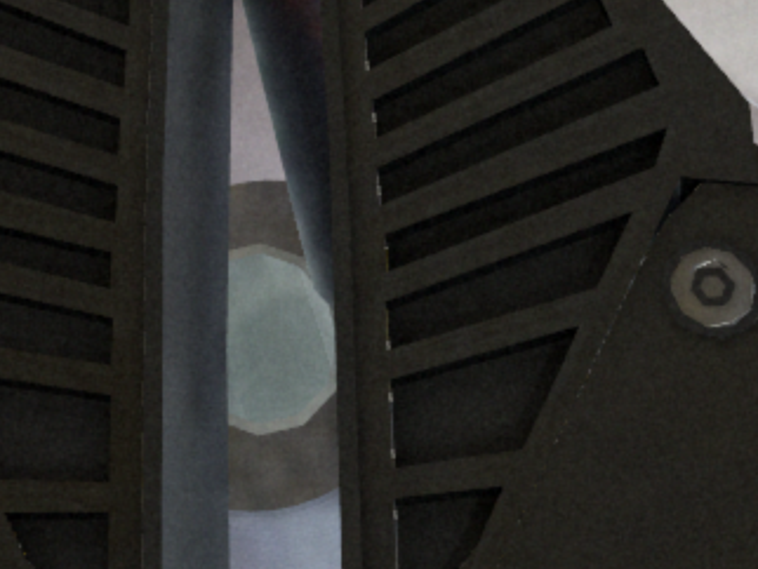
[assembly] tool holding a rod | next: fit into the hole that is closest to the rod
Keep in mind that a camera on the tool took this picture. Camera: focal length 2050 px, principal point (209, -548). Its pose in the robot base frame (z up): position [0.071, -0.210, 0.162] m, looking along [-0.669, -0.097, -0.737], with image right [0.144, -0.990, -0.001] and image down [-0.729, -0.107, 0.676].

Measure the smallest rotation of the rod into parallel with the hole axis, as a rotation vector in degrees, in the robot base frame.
[2, -5, 1]

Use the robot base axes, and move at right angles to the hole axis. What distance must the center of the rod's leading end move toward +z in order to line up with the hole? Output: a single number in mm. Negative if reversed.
4.4

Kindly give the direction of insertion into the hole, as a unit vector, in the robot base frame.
[-0.95, -0.32, 0.00]

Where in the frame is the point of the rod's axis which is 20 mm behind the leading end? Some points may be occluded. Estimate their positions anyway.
(335, 150)

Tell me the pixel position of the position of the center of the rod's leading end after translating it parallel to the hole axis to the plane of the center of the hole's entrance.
(364, 282)

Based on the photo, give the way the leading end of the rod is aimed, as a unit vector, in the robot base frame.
[-0.95, -0.30, 0.09]

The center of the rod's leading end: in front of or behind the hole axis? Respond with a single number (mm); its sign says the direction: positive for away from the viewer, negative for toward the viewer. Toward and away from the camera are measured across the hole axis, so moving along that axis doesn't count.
1.5

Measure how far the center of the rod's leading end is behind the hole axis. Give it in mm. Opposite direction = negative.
1.5

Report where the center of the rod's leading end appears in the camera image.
(361, 272)

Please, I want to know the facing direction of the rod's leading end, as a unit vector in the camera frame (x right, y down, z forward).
[0.16, 0.79, 0.60]

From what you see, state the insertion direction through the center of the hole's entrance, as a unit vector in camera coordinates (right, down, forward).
[0.18, 0.73, 0.67]

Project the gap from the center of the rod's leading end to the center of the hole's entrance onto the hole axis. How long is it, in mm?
2.2 mm

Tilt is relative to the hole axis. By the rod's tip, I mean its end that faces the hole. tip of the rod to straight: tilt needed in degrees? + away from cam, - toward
+4.9°

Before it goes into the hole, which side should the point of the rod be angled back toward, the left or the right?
It should be angled back toward the right.

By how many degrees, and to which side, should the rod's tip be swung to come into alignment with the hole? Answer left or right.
2.1 degrees, right
